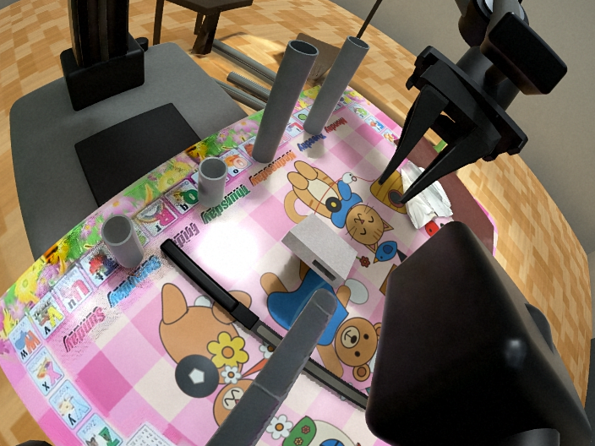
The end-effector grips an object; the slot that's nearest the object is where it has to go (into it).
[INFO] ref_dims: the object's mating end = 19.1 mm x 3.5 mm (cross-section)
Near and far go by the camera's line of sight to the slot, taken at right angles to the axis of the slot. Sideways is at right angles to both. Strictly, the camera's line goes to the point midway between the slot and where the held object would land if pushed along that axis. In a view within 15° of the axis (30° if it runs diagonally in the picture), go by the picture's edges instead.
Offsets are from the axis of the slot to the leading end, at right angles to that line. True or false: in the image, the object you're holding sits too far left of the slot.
False

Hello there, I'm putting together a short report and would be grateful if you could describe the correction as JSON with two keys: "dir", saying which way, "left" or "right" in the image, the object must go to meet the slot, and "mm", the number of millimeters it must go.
{"dir": "left", "mm": 12}

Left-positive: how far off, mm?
-12 mm

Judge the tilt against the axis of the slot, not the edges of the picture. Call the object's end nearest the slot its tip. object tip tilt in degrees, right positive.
1.8

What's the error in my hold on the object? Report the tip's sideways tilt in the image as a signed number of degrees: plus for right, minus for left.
1.8°

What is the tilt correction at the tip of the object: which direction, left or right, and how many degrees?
Left, 1.8°

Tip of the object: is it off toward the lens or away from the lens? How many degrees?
Toward the lens, 13.9°

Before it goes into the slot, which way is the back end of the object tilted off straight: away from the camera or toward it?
The back end is tilted 13.9° away from the camera.

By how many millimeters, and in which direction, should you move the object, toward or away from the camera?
12 mm toward the camera

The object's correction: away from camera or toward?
Toward the camera.
